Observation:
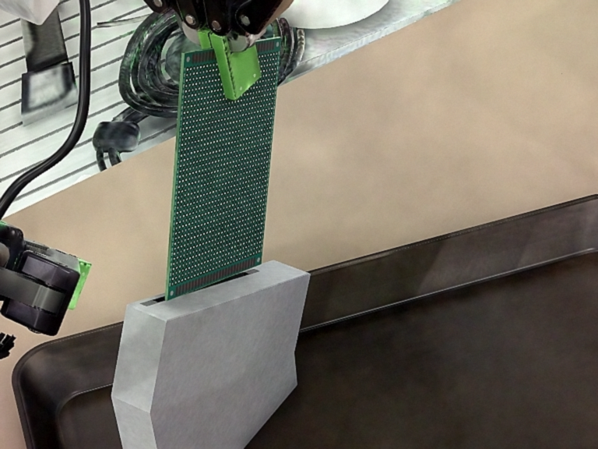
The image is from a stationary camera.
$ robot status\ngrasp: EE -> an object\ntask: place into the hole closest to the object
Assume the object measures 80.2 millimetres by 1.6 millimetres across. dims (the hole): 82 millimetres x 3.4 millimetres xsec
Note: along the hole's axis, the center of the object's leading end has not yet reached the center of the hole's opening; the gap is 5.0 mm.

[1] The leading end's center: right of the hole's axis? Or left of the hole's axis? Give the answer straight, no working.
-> Right

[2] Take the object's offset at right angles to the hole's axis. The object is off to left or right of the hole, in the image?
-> Right

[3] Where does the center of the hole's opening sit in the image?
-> x=203, y=286

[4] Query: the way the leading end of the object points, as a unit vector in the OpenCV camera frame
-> [-0.09, 0.95, 0.29]

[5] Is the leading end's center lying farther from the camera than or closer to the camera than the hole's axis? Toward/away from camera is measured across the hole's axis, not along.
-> Closer

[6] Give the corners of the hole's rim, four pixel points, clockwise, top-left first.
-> x=152, y=300, x=244, y=271, x=249, y=274, x=158, y=302

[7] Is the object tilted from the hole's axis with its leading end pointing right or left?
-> Right

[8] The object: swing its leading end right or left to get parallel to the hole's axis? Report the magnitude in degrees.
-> 6 degrees left

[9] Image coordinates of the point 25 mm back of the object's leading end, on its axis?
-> x=218, y=234

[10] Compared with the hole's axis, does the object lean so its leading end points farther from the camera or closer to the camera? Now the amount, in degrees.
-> 1 degree farther

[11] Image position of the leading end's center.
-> x=215, y=281

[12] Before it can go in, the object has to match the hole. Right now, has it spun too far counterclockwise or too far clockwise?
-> clockwise

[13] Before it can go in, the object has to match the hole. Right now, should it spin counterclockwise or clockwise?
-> counterclockwise
